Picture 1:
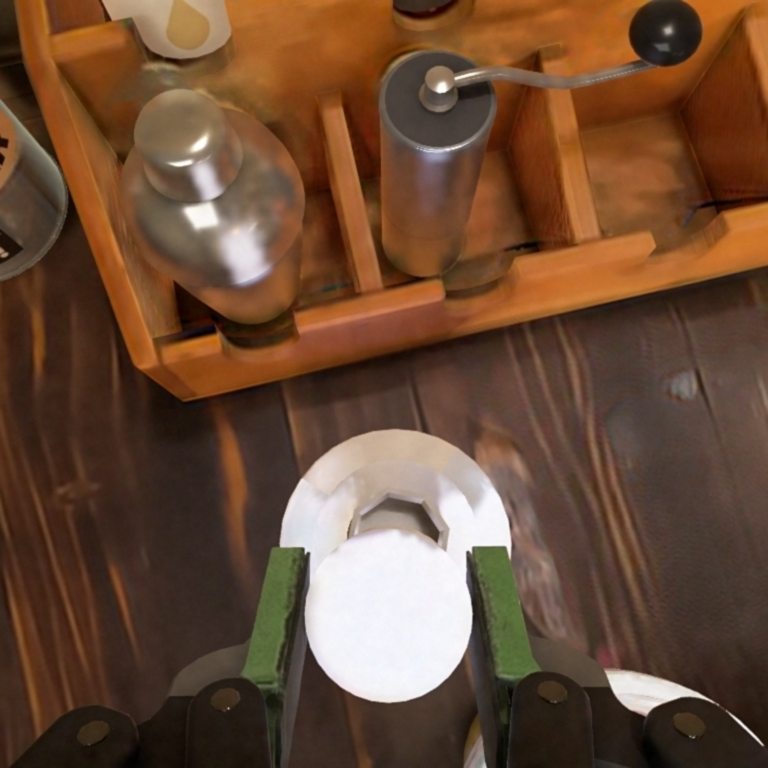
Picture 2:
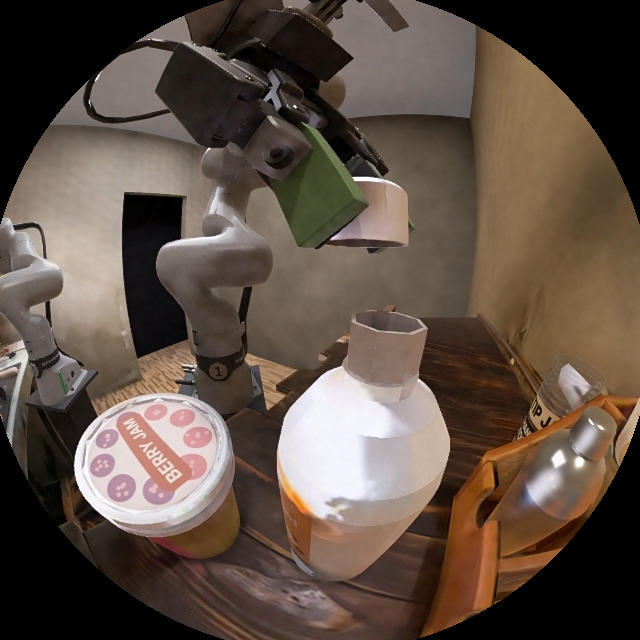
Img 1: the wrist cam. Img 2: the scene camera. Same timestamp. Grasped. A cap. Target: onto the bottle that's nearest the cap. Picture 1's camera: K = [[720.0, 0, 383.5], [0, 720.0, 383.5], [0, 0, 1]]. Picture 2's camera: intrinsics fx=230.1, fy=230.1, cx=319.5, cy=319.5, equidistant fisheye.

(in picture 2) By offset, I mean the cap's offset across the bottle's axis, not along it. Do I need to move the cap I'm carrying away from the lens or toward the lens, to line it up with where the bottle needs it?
I need to move it toward the lens.

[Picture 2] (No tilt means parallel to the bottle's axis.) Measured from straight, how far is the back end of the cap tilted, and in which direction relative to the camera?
2.9°, away from the camera

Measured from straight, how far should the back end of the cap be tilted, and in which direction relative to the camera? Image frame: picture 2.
2.9°, toward the camera

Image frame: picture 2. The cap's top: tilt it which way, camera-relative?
Toward the camera.

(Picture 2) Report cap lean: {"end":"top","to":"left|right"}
{"end":"top","to":"left"}

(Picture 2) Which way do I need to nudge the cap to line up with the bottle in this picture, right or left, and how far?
Right, 11.5 mm
